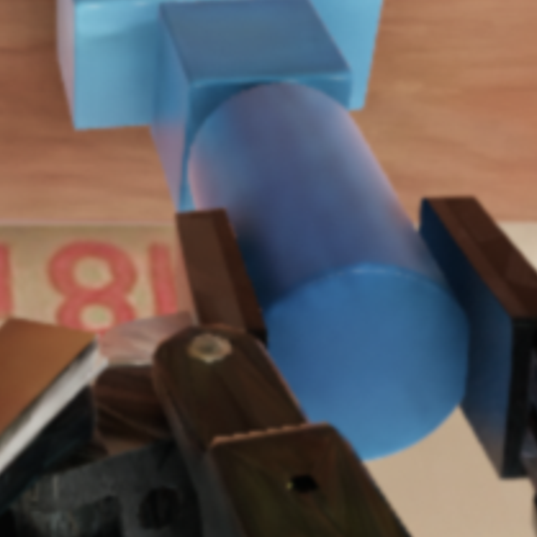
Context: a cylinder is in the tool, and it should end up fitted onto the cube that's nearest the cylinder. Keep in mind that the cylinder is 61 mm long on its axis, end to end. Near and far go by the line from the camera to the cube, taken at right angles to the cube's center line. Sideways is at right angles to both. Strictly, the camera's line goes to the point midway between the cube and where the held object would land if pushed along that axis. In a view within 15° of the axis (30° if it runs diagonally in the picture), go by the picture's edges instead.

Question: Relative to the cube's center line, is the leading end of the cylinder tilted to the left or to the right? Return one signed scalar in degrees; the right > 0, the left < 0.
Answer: 1
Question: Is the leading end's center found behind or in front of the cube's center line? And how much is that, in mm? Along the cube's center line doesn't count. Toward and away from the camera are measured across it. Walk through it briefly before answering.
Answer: Leading end at [275, 163], cube at [264, 151]
Gap along the axis ≈ 7.0 mm
Pushed straight on, it lands at [264, 139]
Its miss has a component of 10.9 px toward the viewer
Scale that way ≈ 4.43 px/mm
Offset = 10.9 / 4.43 = 2.5 mm
Answer: In front, 2.5 mm
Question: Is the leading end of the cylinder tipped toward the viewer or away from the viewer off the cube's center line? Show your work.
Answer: Leading end at [275, 163]
50 mm back along its center line: [337, 322]
If it were straight, that would be at [370, 379]
The difference has a component of 57.5 px toward the viewer
At about 4.95 px/mm, that's 57.5 / 4.95 = 11.6 mm
Its rear end leans asin(11.6 / 50) = 13° that way, so its leading end points away from the viewer
Answer: Away
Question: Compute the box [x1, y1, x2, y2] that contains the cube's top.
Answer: [177, 74, 358, 224]
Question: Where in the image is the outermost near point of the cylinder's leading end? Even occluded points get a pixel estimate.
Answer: [243, 89]
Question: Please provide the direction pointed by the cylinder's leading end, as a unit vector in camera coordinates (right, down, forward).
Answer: [-0.03, -0.41, 0.91]
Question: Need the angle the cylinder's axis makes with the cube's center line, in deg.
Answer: 13 degrees
